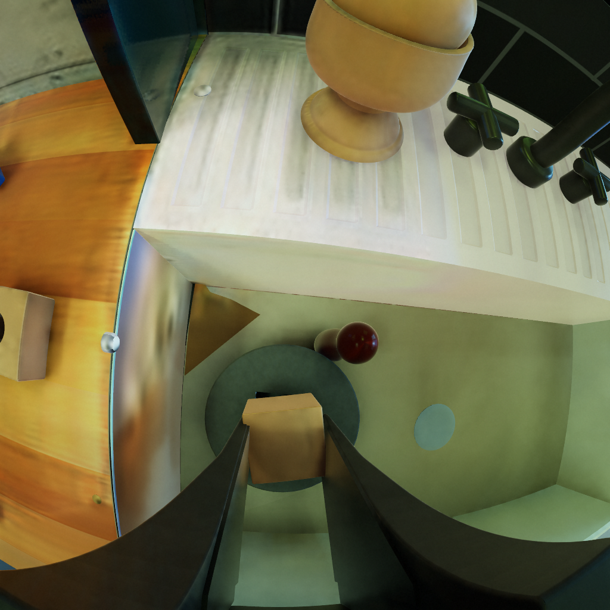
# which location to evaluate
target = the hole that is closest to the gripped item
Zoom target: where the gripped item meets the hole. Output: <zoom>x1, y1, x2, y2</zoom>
<zoom>210, 350, 340, 480</zoom>
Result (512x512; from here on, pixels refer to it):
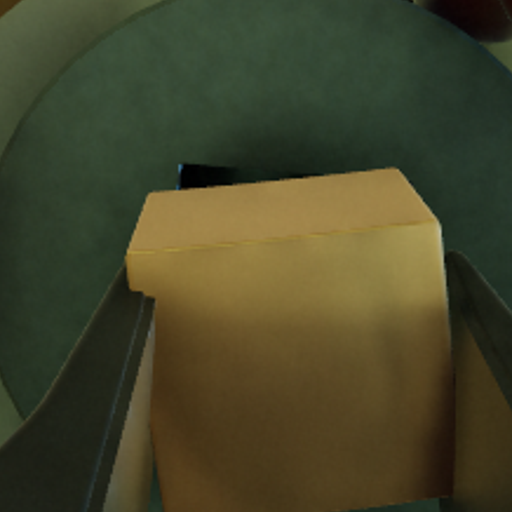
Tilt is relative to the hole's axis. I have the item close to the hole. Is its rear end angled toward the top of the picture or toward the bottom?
Bottom
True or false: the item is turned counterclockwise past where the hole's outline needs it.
True
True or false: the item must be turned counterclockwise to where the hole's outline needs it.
False
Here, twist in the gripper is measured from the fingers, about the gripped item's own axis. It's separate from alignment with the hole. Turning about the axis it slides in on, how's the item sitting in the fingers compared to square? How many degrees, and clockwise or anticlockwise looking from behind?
8.6 degrees anticlockwise
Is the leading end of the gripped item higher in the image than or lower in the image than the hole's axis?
Higher
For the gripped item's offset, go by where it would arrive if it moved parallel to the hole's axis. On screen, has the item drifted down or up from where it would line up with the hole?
Up
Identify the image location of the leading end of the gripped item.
[286, 298]
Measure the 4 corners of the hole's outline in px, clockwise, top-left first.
[178, 162], [414, 181], [394, 398], [162, 383]
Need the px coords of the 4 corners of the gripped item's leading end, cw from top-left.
[146, 191], [399, 166], [422, 395], [177, 422]
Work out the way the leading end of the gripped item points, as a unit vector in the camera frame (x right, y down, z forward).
[-0.11, 0.11, 0.99]
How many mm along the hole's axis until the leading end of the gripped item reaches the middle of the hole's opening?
Unclear from nearly end-on: about 6 to 23 mm. A side view would help.
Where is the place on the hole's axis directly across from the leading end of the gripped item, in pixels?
[294, 311]
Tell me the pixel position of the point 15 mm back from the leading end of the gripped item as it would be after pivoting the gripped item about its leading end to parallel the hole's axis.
[294, 332]
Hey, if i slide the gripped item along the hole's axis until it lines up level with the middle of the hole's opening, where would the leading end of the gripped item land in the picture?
[281, 273]
